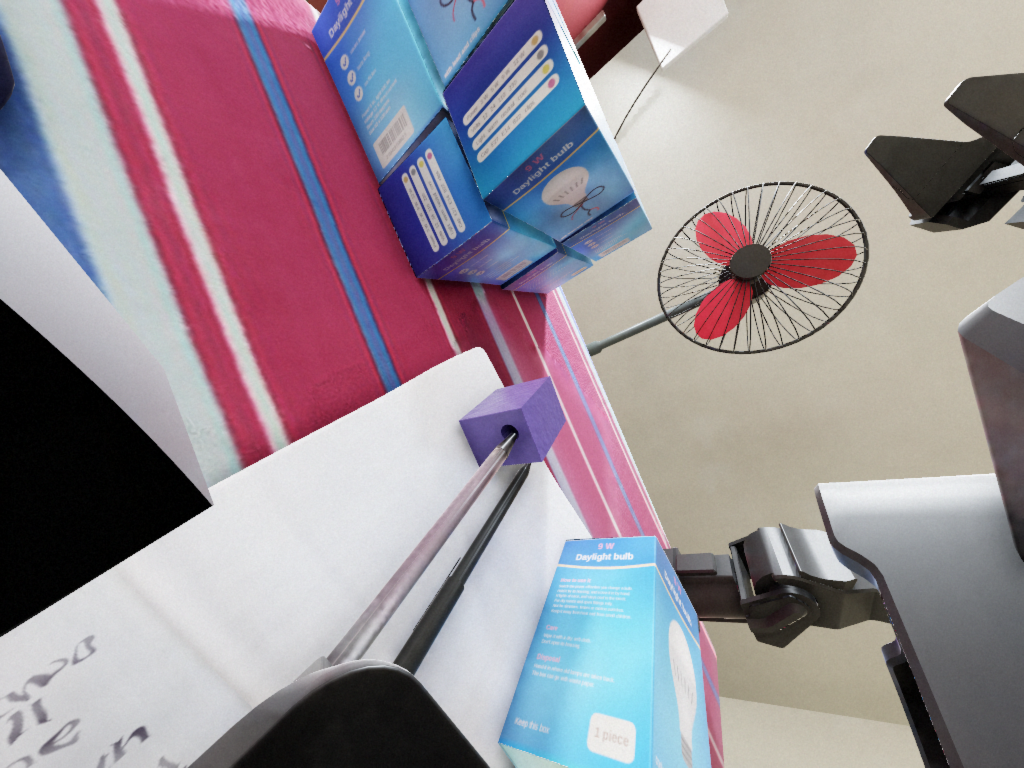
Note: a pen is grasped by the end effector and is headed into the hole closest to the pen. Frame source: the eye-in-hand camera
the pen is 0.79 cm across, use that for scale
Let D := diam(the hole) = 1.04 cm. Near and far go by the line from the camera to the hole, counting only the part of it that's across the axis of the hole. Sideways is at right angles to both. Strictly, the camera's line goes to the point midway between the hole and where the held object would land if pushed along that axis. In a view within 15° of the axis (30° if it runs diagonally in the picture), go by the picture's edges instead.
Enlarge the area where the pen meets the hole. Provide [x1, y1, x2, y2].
[450, 390, 550, 490]
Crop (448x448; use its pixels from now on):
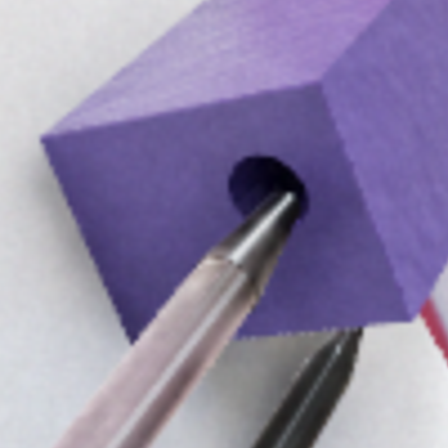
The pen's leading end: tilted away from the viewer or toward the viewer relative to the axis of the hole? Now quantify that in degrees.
4 degrees toward
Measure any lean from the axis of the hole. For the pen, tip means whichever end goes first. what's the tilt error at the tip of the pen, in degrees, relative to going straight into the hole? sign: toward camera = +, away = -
+4°
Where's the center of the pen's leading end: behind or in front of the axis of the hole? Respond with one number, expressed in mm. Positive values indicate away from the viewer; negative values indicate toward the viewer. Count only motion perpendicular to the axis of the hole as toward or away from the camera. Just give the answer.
-2.0
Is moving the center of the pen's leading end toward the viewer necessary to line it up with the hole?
No
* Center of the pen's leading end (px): (290, 201)
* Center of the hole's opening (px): (267, 194)
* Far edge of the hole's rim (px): (246, 220)
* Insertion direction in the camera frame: [0.41, -0.36, 0.84]
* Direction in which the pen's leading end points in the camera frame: [0.42, -0.41, 0.81]
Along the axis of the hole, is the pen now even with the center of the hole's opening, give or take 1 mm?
Yes
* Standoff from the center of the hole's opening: 0.8 mm
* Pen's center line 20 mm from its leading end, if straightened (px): (215, 294)
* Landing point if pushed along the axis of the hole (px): (292, 198)
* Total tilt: 4 degrees
